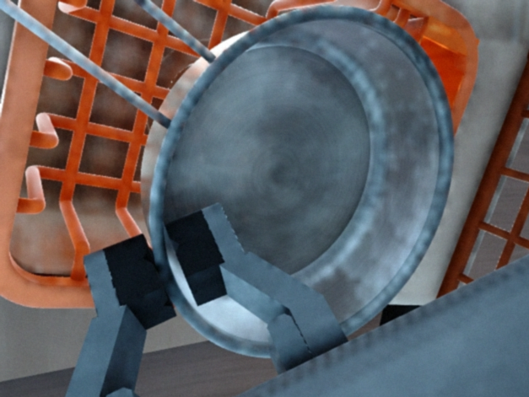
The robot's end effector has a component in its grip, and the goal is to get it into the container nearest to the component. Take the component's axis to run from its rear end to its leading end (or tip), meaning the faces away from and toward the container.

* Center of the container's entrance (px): (286, 139)
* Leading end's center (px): (275, 172)
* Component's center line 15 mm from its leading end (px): (300, 185)
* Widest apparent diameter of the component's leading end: 270 px
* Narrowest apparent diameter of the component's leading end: 225 px
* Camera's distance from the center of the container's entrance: 15.8 cm
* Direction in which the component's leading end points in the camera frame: [-0.49, -0.30, 0.82]
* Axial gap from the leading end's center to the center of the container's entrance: 3.0 mm
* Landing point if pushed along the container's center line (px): (270, 170)
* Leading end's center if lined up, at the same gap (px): (291, 141)
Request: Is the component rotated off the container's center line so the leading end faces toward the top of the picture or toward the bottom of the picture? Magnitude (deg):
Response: Down, 1°
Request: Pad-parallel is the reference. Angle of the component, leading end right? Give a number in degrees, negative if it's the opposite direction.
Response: -10
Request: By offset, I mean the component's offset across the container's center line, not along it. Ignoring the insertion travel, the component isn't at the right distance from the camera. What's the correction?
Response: Move it farther from the camera.
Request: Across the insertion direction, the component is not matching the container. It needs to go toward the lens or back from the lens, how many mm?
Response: Back from the lens, 0.9 mm.
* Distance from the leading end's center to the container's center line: 11.4 mm
